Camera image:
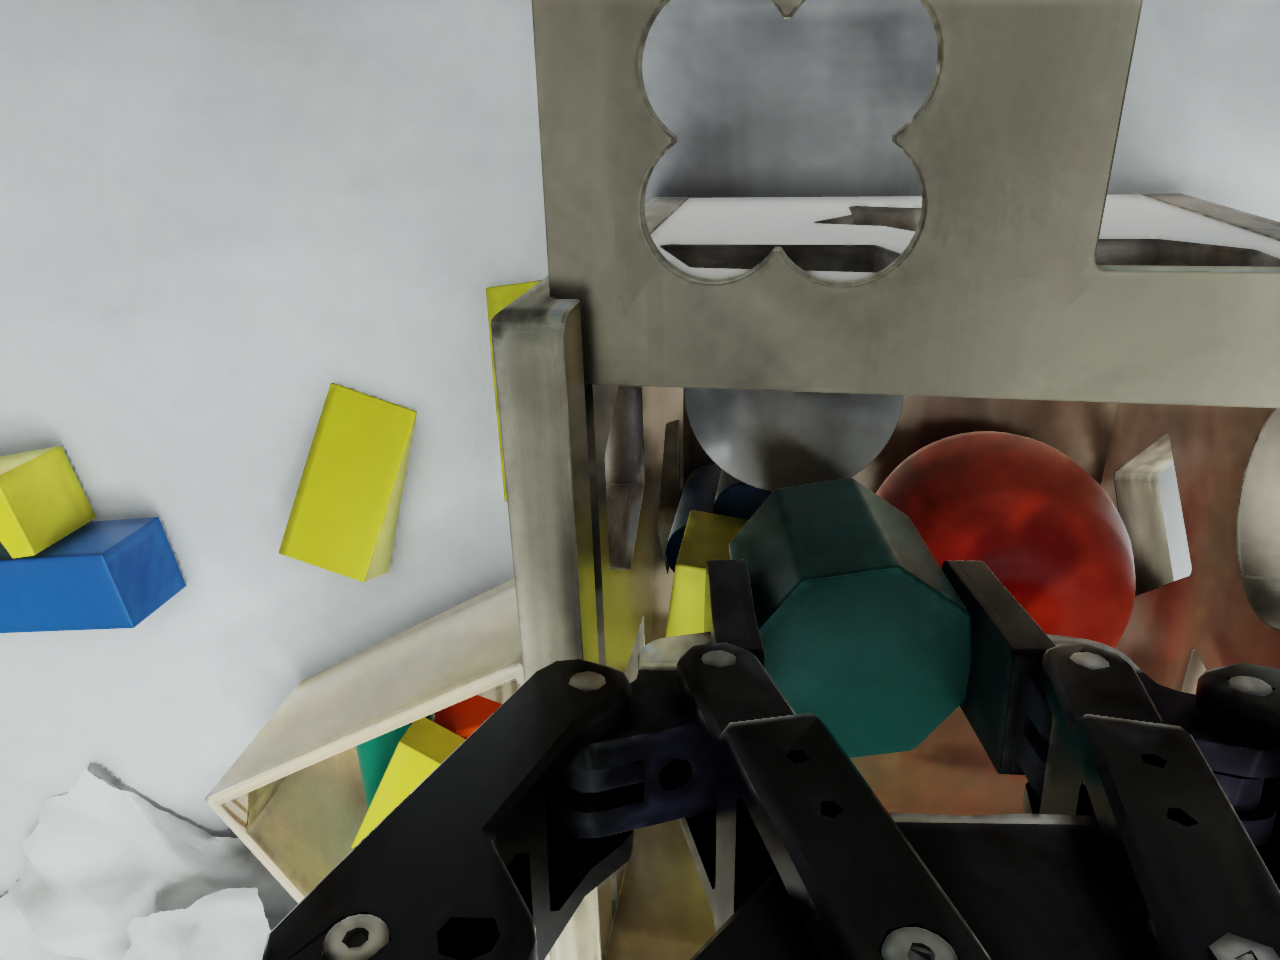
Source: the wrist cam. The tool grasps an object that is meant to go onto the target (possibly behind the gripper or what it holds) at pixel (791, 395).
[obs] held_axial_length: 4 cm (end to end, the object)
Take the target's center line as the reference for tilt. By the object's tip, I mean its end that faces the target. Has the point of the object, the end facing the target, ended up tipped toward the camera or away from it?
Away from it
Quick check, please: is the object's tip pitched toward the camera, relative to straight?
No
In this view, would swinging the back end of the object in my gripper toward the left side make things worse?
No
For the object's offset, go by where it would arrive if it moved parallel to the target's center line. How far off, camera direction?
27.1 mm too far from the camera.
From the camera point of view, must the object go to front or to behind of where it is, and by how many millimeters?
To front, 27.1 mm
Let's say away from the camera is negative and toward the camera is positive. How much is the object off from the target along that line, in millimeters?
-27.1 mm
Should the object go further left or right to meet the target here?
left
